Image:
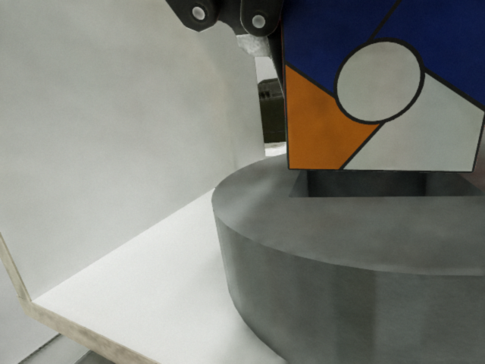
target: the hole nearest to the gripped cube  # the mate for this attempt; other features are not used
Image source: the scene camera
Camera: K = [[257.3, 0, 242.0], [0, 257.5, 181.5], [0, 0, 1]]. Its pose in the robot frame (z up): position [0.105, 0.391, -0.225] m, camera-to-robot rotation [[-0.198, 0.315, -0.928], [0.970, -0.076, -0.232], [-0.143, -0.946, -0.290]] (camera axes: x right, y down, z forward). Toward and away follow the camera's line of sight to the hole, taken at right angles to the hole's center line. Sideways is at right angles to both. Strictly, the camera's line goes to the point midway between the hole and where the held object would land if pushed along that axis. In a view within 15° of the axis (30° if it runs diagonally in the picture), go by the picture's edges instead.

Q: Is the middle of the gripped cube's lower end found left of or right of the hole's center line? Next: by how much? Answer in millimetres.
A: 0.8 mm left
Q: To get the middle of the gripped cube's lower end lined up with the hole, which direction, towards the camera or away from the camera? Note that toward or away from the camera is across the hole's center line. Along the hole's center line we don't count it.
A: towards
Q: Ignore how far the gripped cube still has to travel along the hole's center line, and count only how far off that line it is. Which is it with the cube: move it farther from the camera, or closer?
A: Move it closer to the camera, 3.3 mm.
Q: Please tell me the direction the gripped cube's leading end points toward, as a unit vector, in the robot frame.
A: [-0.05, -0.05, -1.00]
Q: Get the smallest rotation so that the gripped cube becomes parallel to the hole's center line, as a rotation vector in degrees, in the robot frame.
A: [3, -3, 0]
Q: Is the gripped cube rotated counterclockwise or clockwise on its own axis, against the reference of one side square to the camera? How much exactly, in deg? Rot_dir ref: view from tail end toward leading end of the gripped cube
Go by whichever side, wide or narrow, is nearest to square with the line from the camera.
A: 4° counterclockwise
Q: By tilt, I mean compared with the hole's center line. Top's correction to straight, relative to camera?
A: 2° away from the camera.
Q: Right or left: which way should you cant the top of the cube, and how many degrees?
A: Left, 4 degrees
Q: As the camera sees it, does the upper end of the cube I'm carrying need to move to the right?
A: No
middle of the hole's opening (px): [367, 171]
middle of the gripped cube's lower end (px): [365, 151]
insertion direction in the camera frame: [0.14, 0.95, 0.29]
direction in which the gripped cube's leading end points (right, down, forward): [0.10, 0.93, 0.34]
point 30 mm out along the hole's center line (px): [367, 99]
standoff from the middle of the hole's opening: 8.4 mm
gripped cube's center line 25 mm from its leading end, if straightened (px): [364, 91]
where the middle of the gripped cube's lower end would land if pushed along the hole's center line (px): [365, 169]
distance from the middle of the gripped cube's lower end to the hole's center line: 3.4 mm
